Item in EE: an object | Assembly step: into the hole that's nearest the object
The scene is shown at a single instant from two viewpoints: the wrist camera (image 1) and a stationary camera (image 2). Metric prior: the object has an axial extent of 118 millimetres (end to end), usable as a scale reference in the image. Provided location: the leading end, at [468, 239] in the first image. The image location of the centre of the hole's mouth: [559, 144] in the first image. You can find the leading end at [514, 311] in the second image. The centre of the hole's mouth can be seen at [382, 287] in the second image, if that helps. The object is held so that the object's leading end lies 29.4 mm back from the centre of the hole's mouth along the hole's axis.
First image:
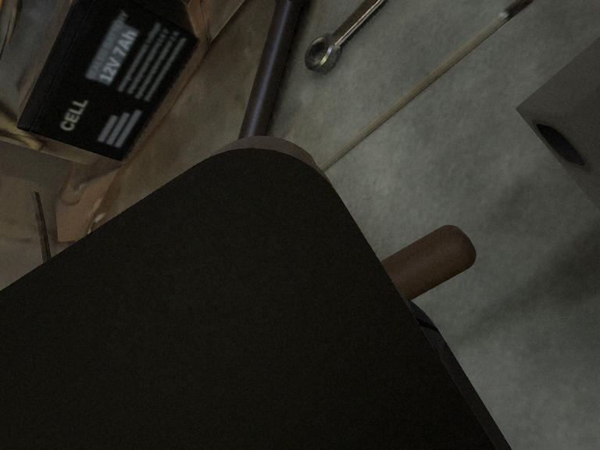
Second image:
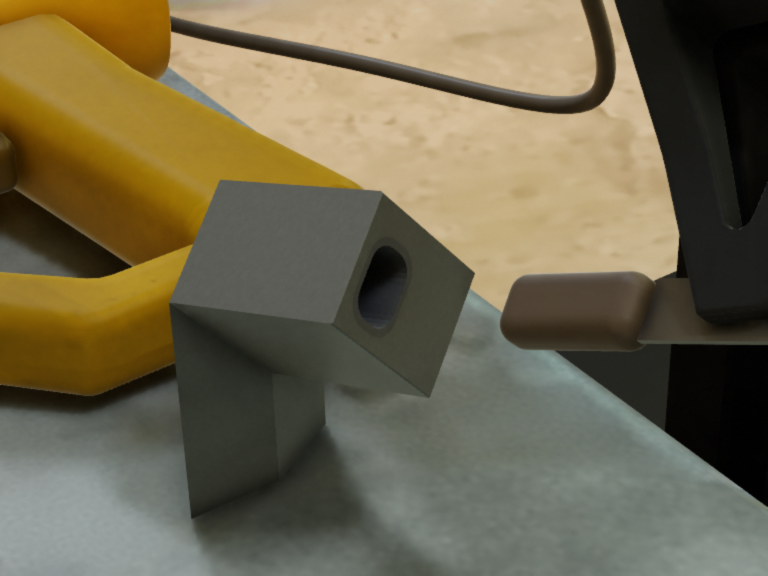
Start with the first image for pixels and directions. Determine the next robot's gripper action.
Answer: Swing the object's rear end 9.6° down in the image and 4.8° away from the camera, pivoting on its leading end. Move the object 3.8 mm up in the image and 1.8 mm toward the camera. Then push it straight in.
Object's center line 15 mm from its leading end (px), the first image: [414, 269]
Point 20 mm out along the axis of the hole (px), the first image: [489, 201]
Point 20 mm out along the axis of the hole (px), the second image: [463, 296]
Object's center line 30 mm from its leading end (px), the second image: [635, 311]
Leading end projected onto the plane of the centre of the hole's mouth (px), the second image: [393, 297]
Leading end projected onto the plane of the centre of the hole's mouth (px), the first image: [570, 157]

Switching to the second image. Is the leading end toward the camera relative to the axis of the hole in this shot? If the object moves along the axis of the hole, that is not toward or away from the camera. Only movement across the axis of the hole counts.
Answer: No

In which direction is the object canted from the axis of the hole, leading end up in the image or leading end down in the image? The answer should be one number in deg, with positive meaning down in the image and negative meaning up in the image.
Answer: +4.9

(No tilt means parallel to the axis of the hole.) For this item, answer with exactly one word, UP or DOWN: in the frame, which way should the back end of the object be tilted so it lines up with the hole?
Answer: DOWN
